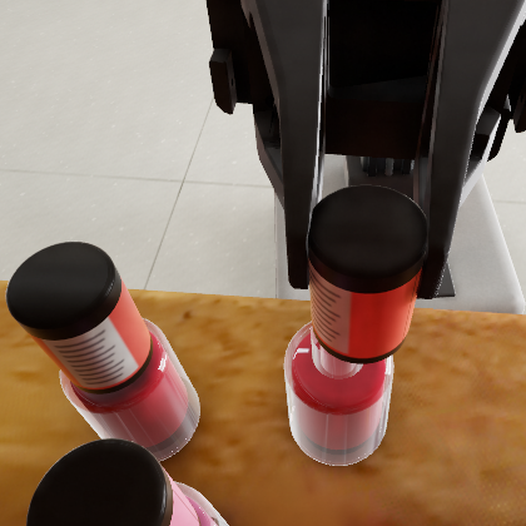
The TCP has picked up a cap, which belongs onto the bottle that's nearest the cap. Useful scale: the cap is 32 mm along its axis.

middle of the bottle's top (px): [339, 331]
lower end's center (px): [360, 320]
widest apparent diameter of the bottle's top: 57 px
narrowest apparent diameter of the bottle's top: 48 px
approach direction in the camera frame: [0.03, 0.59, 0.81]
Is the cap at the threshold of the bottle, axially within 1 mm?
no
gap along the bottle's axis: 5.1 mm
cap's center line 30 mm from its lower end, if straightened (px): [366, 233]
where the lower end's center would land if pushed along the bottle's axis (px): [359, 332]
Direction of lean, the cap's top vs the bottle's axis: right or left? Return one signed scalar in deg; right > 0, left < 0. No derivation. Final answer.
0
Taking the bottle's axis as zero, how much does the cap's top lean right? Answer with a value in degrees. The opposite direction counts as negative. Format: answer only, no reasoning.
0
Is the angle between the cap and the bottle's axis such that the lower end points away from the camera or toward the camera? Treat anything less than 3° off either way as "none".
none
